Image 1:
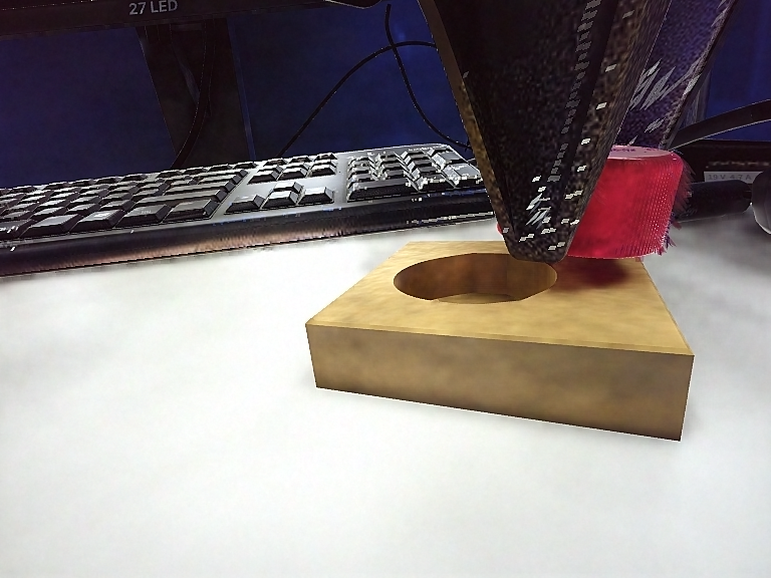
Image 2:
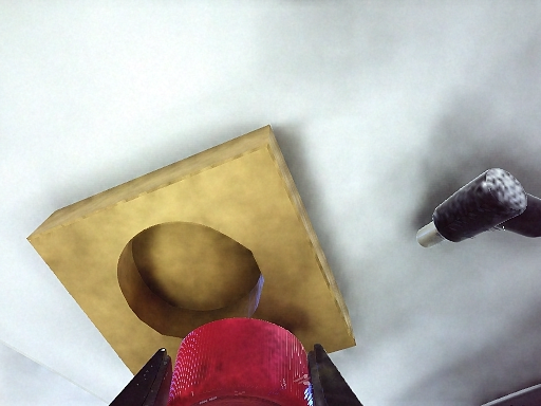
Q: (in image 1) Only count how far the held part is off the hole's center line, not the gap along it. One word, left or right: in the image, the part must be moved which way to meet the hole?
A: left
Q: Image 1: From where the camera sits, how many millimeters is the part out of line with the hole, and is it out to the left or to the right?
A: 21.8 mm, to the right
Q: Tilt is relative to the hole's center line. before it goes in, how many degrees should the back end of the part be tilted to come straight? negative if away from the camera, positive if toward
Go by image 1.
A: -3°
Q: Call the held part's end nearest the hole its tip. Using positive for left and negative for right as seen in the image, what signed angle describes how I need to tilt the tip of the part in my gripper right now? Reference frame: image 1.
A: -7°
